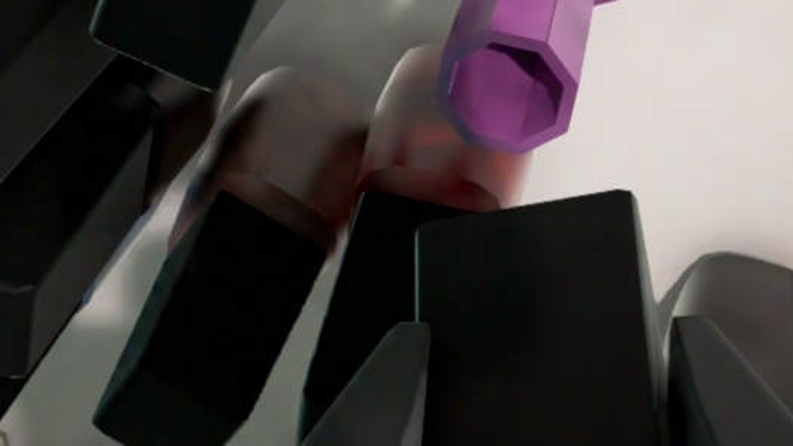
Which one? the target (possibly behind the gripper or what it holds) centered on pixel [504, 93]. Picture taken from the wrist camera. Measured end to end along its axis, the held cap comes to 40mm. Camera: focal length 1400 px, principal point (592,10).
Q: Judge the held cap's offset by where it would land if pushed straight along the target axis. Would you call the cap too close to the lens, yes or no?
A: No

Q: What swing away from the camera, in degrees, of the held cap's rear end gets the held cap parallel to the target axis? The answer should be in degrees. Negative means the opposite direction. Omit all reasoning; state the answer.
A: 4

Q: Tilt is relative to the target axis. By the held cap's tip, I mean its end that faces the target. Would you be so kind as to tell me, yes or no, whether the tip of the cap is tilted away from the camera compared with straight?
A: Yes

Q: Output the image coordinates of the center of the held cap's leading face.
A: (542,293)

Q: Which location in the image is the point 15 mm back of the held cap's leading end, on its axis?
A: (550,412)

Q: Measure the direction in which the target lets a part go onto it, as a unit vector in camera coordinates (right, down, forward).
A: [0.09, -0.48, 0.87]

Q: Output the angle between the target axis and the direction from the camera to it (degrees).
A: 34°

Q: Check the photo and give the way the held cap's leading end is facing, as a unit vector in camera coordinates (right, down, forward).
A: [-0.07, -0.46, 0.89]

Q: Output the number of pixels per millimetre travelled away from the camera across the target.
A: 8.2

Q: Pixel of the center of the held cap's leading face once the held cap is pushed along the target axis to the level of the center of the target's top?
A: (568,150)
